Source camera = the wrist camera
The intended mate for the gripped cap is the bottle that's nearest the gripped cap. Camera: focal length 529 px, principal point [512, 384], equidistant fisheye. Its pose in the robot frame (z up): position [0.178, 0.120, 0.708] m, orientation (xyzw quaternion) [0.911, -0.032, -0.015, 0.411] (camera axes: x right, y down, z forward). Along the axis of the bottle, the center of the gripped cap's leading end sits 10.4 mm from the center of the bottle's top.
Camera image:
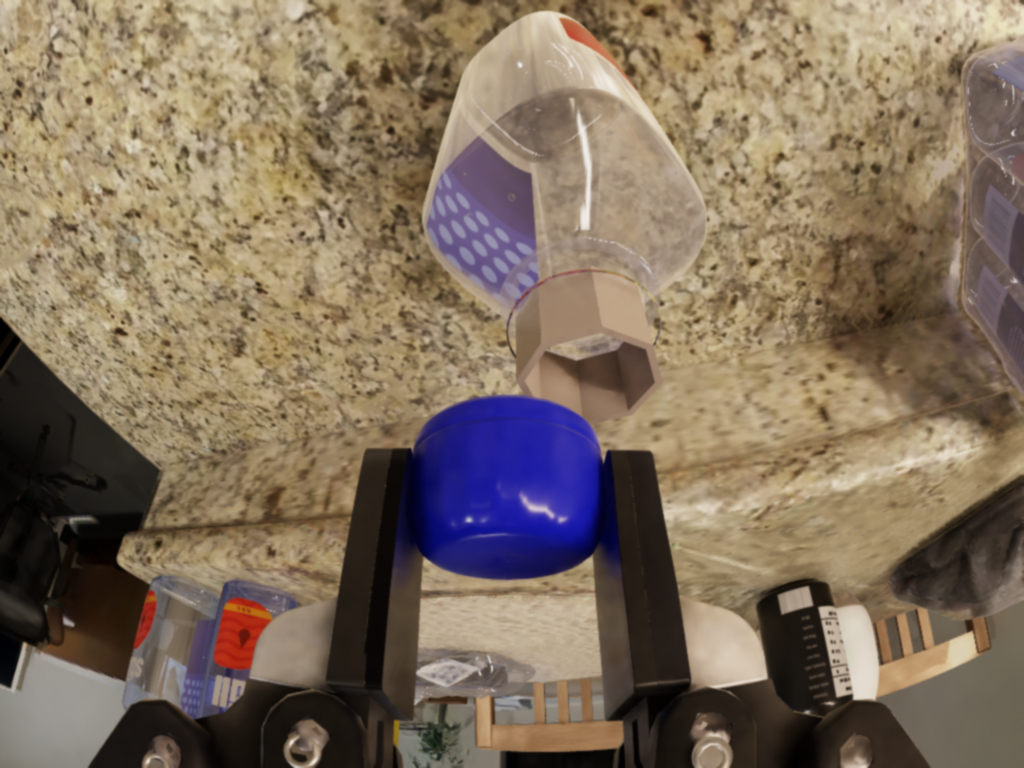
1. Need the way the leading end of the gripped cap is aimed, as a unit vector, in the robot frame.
[0.00, 0.08, -1.00]
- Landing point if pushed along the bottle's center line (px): [507, 397]

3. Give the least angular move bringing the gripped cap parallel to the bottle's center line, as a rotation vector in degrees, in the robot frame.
[-4, 0, 0]
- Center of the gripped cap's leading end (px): [506, 444]

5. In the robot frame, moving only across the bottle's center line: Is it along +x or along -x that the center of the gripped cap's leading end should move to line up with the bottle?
+x
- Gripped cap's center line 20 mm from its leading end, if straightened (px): [506, 552]

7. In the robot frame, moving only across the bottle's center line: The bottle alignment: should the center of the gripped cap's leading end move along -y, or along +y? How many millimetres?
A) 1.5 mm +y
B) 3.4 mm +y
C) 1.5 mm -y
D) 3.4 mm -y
B
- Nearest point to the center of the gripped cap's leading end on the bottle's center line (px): [597, 428]

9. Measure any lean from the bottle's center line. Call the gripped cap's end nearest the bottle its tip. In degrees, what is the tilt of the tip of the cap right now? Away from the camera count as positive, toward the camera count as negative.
-4°

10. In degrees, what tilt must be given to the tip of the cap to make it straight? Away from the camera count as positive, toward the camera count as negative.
+4°
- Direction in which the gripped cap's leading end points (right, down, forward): [-0.01, -0.80, 0.60]
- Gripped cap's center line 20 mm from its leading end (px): [507, 556]

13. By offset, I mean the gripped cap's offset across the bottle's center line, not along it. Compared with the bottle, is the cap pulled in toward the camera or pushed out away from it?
Pushed out

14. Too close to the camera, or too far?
Too far.
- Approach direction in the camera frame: [0.00, -0.75, 0.66]
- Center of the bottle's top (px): [591, 381]
